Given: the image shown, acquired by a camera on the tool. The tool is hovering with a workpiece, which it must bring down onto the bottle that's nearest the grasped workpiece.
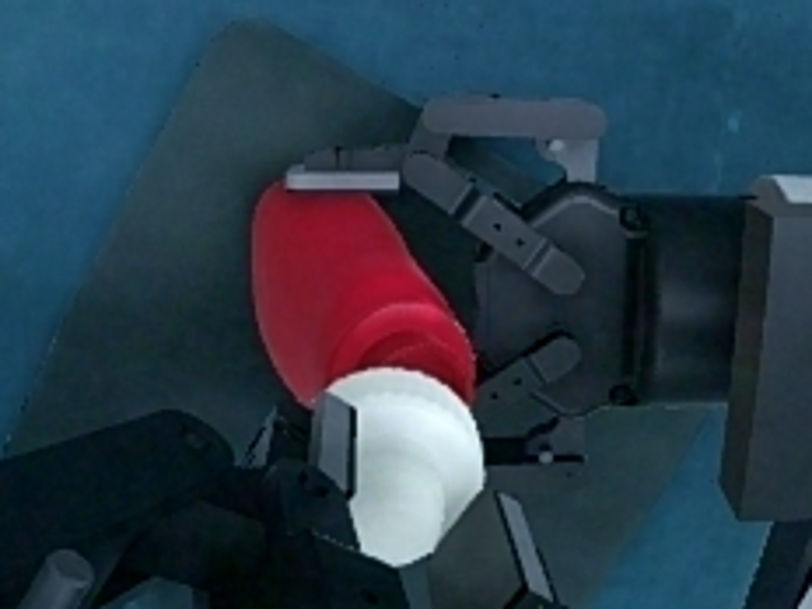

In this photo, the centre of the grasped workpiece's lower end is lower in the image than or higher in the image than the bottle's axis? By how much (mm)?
Higher, 6.2 mm
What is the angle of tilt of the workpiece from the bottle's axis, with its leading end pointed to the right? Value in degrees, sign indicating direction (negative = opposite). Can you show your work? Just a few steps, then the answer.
Leading end at (386, 454)
30 mm back along its center line: (390, 528)
If it were straight, that would be at (433, 522)
The difference has a component of 41.7 px to the left
At about 5.39 px/mm, that's 41.7 / 5.39 = 7.7 mm
Its tail end leans asin(7.7 / 30) = 15° that way, so its leading end points to the right
So: 15
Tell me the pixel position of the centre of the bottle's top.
(418, 400)
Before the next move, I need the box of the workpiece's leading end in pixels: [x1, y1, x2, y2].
[293, 367, 479, 533]
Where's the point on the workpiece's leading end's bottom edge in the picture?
(386, 533)
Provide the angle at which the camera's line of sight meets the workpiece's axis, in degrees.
26°
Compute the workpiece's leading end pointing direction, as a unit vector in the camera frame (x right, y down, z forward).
[-0.01, -0.28, 0.96]
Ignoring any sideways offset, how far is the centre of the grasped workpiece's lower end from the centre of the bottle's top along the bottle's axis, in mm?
41.0 mm
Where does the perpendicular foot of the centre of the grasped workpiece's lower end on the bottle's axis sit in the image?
(477, 468)
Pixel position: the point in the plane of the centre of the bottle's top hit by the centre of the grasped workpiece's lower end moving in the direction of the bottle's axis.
(340, 385)
